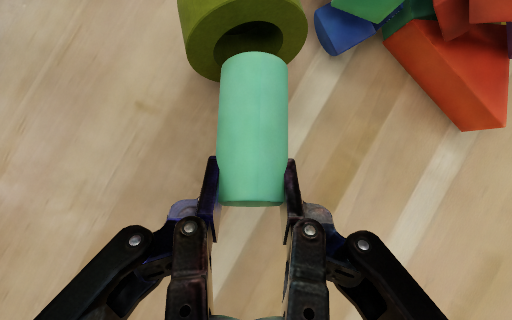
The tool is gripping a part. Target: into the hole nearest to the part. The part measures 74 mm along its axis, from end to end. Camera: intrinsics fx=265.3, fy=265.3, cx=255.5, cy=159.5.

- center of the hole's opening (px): [248, 48]
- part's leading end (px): [254, 70]
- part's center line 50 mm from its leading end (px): [252, 157]
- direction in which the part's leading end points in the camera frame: [0.02, -0.97, 0.24]
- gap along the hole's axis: 1.25 cm
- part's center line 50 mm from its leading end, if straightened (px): [276, 154]
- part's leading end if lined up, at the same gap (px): [253, 67]
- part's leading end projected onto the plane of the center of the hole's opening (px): [249, 52]

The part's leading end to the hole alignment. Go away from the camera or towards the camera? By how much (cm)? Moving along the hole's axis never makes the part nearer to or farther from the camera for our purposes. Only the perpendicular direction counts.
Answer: towards, 0.30 cm

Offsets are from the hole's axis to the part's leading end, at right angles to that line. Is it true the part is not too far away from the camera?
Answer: No

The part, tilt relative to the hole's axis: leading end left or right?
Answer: right

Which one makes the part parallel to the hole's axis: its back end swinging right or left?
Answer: right
